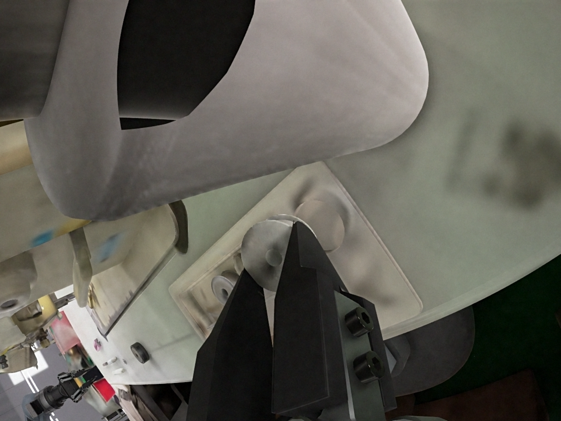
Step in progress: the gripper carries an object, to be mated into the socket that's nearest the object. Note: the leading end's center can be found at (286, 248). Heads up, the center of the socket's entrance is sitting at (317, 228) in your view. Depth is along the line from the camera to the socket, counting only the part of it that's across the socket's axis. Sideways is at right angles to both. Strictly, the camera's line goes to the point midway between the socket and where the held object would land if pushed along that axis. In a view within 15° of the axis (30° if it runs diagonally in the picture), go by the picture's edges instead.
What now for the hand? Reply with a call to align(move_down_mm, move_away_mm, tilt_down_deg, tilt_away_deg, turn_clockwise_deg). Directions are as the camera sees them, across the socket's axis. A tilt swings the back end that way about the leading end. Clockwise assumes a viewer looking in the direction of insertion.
align(1.3, 5.9, 0, 10, 0)
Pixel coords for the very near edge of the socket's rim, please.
(337, 212)
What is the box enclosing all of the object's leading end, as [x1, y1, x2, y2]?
[255, 214, 319, 280]
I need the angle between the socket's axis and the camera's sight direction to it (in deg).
32°
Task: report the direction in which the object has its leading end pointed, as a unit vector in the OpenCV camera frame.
[0.41, -0.18, 0.89]
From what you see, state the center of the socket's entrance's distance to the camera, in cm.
13.6 cm
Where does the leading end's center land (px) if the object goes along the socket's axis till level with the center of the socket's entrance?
(323, 219)
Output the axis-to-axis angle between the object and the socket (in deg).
10°
